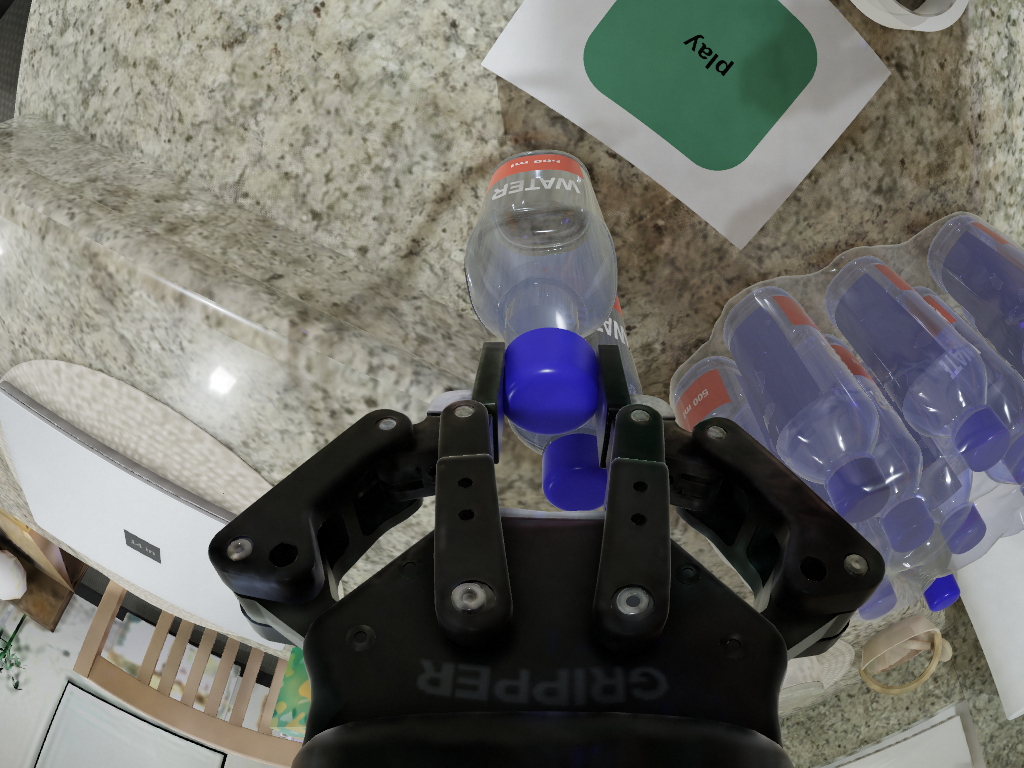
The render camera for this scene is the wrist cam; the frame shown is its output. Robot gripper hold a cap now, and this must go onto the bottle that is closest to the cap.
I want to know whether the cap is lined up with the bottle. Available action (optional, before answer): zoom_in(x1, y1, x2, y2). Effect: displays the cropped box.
zoom_in(450, 240, 640, 430)
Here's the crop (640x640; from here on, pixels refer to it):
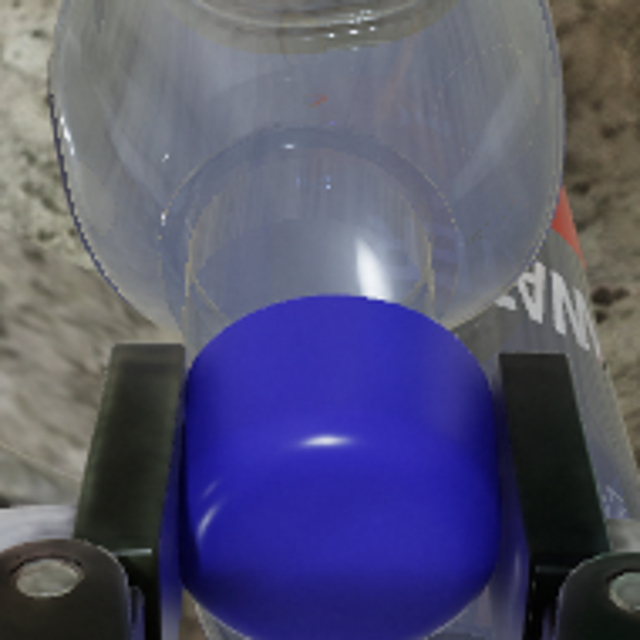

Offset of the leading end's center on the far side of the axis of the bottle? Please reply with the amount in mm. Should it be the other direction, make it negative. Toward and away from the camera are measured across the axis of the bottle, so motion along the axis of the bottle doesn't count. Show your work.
Leading end at (335, 419), bottle at (308, 332)
Gap along the axis ≈ 6.5 mm
Pushed straight on, it lands at (334, 381)
Its miss has a component of 49.5 px to the far side
Scale that way ≈ 8.44 px/mm
Offset = 49.5 / 8.44 = 5.9 mm
So: +5.9

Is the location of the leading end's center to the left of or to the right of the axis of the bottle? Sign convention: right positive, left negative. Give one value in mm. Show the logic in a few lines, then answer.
Leading end at (335, 419), bottle at (308, 332)
Gap along the axis ≈ 6.5 mm
Pushed straight on, it lands at (334, 381)
Its miss has a component of 26.0 px right
Scale that way ≈ 10.05 px/mm
Offset = 26.0 / 10.05 = 2.6 mm
So: +2.6

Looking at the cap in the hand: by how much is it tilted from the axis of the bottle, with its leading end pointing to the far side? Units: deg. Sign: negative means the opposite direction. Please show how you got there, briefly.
Leading end at (335, 419)
20 mm back along its center line: (335, 567)
If it were straight, that would be at (337, 548)
The difference has a component of 19.0 px to the far side
At about 8.71 px/mm, that's 19.0 / 8.71 = 2.2 mm
Its back end leans asin(2.2 / 20) = 6° that way, so its leading end points to the near side
So: -6

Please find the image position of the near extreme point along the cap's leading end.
(335, 291)

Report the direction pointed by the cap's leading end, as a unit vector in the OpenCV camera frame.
[0.05, -0.69, 0.73]

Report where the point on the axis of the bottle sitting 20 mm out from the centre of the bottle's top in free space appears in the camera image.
(307, 451)
